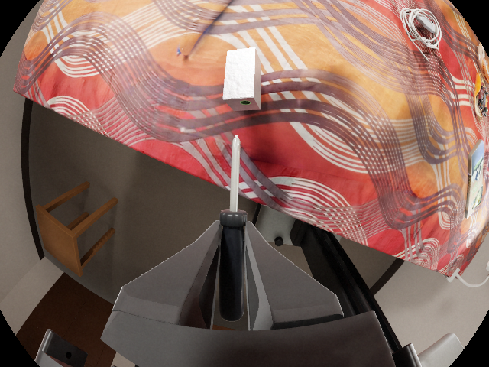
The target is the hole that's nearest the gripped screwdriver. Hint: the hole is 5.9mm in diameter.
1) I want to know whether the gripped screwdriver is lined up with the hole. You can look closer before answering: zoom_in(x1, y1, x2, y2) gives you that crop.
zoom_in(150, 50, 290, 190)
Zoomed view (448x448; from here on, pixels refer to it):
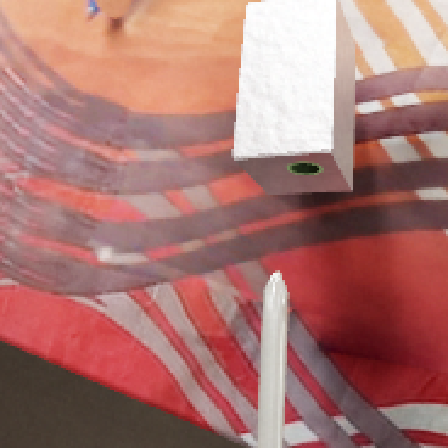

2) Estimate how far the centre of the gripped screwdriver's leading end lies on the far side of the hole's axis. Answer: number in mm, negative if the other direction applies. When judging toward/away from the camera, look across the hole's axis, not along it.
-3.7

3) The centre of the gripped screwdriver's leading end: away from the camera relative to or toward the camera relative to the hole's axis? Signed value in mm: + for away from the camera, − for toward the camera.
-3.7

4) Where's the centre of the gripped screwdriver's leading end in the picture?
(277,272)

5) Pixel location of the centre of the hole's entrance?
(304,168)

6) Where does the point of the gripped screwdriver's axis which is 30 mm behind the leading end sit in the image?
(270,434)

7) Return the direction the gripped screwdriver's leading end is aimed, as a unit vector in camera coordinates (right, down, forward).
[0.04, -1.00, -0.04]

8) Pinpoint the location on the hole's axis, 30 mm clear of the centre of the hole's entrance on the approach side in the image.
(298,314)

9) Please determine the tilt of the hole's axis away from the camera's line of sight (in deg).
67.4°

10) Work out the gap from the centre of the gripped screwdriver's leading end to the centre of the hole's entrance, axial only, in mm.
22.7 mm

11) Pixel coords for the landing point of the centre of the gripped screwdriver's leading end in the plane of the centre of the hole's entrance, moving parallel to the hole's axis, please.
(283,160)

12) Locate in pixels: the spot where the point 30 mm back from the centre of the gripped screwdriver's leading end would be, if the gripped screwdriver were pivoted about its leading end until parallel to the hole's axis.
(269,434)
